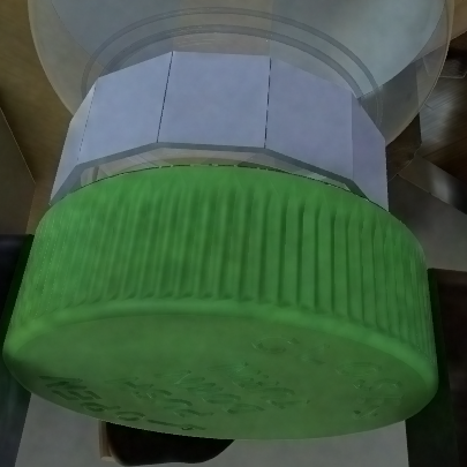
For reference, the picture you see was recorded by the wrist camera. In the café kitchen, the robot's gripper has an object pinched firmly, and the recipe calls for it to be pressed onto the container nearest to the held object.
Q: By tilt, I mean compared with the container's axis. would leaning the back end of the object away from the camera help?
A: yes
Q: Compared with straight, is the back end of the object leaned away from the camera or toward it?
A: Toward the camera
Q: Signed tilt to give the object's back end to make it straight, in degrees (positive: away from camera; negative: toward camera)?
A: +2°
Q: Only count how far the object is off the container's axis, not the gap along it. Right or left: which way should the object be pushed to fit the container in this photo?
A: It should be pushed to the left.
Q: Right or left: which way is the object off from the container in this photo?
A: It's off to the right.
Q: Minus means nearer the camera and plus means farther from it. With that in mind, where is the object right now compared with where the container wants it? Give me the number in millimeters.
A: +0.6 mm
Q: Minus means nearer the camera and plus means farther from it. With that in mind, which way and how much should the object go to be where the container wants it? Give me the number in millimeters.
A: -0.6 mm
